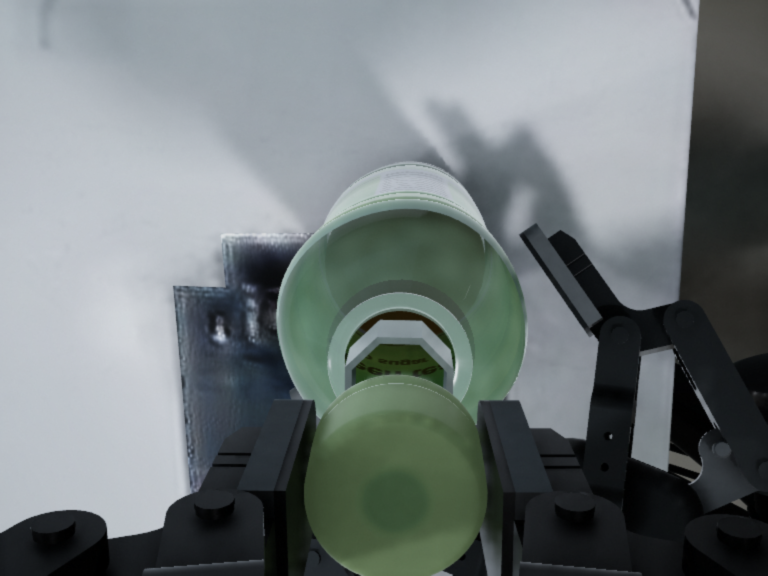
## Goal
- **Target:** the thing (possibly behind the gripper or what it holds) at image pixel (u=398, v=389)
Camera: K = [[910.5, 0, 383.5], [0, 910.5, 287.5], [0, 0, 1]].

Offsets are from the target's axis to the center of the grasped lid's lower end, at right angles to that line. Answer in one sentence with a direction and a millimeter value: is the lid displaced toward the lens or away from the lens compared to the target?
It is displaced 1.5 mm away from the lens.
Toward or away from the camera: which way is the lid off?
Away from the camera
